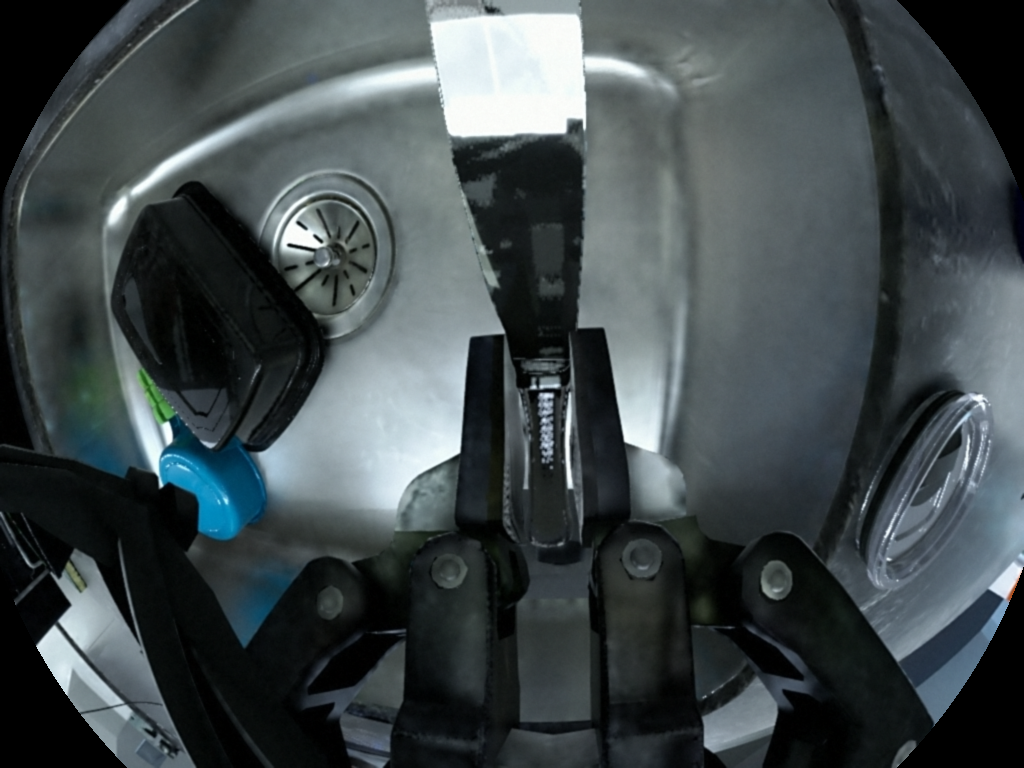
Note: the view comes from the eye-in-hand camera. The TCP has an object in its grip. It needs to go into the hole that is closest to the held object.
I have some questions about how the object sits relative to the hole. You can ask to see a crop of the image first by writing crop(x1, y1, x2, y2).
crop(490, 420, 630, 560)
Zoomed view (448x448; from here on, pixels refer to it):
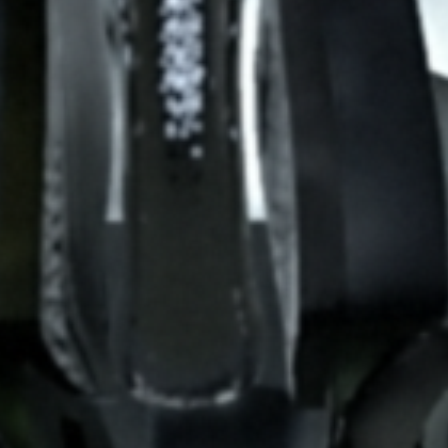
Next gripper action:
Swing the object's back end 2 deg farther from the camera, pivoting on its leading end. Shift the object 6.3 mm right and 3.1 mm closer to the camera. Then slide it straight in.
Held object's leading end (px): (189,383)
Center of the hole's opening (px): (228,423)
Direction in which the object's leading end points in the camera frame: [0.09, 0.67, 0.74]
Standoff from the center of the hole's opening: 7.3 mm
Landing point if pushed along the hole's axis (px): (188,400)
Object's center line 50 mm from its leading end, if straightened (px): (197,223)
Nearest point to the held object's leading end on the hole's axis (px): (230,407)
